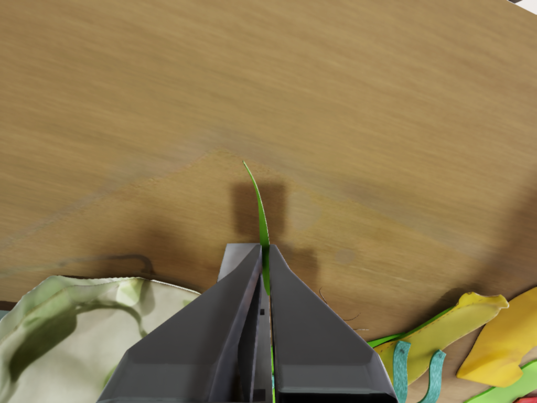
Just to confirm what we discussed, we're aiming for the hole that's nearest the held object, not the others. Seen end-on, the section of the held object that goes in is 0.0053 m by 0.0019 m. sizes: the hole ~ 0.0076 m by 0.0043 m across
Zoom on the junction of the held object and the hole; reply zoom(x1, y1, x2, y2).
zoom(210, 250, 310, 350)
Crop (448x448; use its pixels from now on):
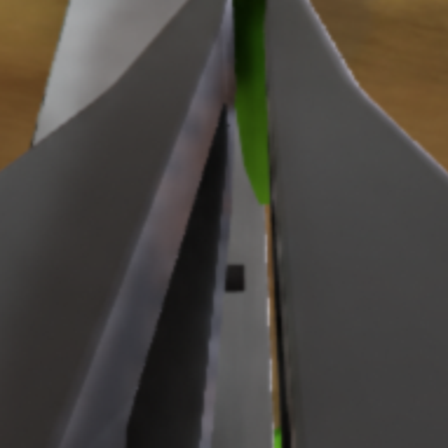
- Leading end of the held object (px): [267, 198]
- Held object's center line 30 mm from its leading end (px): [246, 20]

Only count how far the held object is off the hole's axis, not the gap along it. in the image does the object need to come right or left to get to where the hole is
left

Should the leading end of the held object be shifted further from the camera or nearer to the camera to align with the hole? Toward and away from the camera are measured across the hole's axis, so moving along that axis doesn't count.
Nearer

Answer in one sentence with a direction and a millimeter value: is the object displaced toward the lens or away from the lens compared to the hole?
It is displaced 2.1 mm away from the lens.
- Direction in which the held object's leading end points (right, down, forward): [0.09, 0.91, 0.41]

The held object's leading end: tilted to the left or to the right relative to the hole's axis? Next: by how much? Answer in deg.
Right, 5.2°
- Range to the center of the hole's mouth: 14.4 cm

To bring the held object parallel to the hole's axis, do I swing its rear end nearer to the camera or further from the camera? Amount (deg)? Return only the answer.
Further, 0.7°
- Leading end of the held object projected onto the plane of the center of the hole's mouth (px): [266, 264]
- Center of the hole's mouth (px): [217, 278]
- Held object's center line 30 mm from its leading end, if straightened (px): [268, 17]
